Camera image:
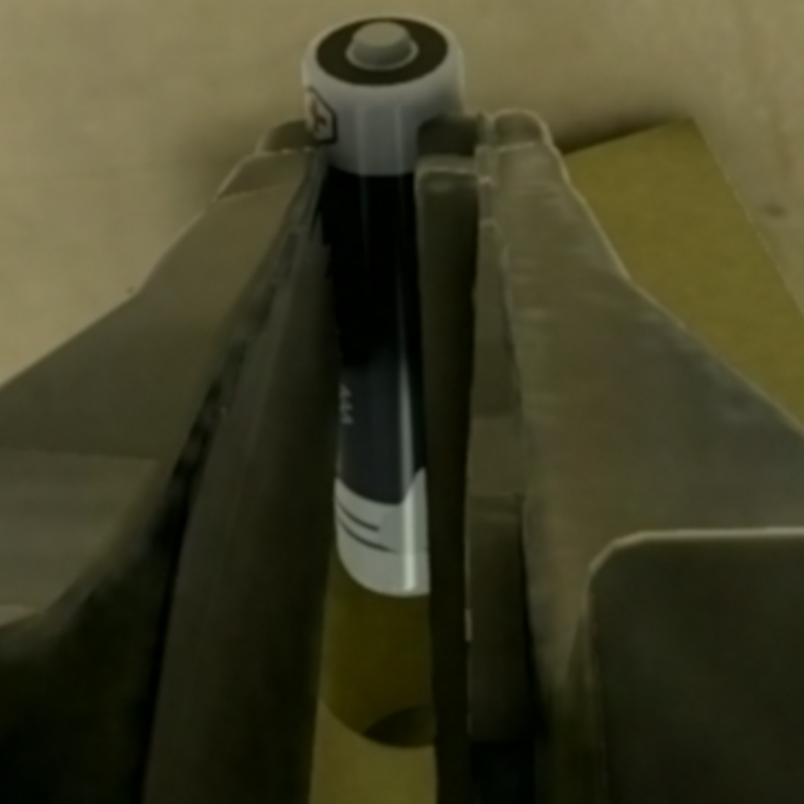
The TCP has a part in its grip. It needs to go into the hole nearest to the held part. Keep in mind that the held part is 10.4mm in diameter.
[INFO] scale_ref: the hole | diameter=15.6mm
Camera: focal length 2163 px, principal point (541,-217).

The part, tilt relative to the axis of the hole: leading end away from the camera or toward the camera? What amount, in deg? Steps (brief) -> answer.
Leading end at (410,547)
30 mm back along its center line: (391,207)
If it were straight, that would be at (391,306)
The difference has a component of 111.4 px away from the camera
At about 12.46 px/mm, that's 111.4 / 12.46 = 8.9 mm
Its back end leans asin(8.9 / 30) = 17° that way, so its leading end points toward the camera
=> Toward, 17°
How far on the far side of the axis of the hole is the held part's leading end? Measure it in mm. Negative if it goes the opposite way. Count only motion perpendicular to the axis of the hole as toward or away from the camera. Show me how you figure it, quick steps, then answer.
Leading end at (410,547), hole at (414,642)
Gap along the axis ≈ 5.2 mm
Pushed straight in, it lands at (413,583)
Its miss has a component of 59.1 px away from the camera
Scale that way ≈ 12.74 px/mm
Offset = 59.1 / 12.74 = 4.6 mm
=> 4.6
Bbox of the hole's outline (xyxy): [308, 544, 520, 748]
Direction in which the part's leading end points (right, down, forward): [0.02, 0.91, 0.41]
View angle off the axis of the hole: 27°
